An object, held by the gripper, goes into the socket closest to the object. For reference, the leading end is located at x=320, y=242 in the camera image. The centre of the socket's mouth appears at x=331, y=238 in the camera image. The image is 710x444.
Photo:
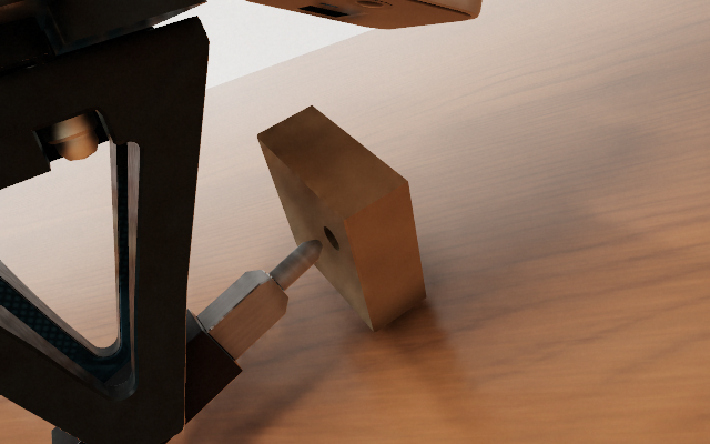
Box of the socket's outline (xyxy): [323, 226, 339, 250]
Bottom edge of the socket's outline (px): x=339, y=250
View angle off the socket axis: 76 degrees
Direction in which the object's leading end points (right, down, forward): [0.72, -0.66, 0.21]
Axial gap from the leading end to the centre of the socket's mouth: 3.2 mm
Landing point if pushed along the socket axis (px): x=331, y=235
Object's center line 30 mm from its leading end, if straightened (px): x=206, y=311
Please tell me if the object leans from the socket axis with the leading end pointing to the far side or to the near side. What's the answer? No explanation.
Near side
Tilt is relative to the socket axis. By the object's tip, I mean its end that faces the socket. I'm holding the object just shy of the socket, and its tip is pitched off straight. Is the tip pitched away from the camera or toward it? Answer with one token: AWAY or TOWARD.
TOWARD
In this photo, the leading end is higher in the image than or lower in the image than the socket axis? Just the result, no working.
Higher
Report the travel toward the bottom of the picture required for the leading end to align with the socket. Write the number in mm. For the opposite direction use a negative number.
0.7
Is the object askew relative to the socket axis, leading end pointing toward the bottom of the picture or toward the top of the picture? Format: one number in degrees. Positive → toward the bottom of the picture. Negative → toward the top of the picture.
-11
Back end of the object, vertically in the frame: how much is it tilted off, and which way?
11°, down
